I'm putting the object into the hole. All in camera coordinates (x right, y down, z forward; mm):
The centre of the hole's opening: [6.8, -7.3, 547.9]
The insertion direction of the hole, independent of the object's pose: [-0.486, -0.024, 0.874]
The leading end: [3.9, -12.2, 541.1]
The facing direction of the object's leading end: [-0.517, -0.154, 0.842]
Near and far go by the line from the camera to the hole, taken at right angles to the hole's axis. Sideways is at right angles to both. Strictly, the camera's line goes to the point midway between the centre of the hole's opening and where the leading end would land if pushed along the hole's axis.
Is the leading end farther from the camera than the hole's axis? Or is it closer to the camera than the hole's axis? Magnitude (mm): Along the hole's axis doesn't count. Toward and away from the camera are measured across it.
closer, 5.8 mm
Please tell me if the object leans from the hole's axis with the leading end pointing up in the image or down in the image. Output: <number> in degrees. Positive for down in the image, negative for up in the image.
-7
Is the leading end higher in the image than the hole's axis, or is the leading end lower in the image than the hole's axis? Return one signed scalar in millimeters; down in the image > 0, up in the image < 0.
-5.0
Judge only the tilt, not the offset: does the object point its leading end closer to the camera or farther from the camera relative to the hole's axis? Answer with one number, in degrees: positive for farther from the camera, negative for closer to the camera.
-2
